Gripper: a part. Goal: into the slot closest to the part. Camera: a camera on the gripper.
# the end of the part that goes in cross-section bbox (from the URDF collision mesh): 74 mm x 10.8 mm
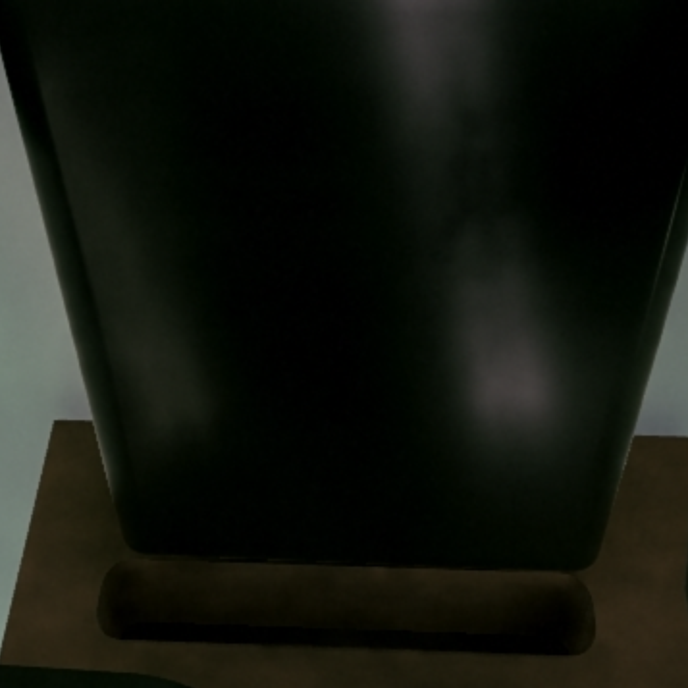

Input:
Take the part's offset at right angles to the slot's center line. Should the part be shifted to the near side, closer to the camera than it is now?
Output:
Yes

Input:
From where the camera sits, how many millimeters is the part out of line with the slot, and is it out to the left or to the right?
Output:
2 mm, to the right

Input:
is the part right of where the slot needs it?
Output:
yes
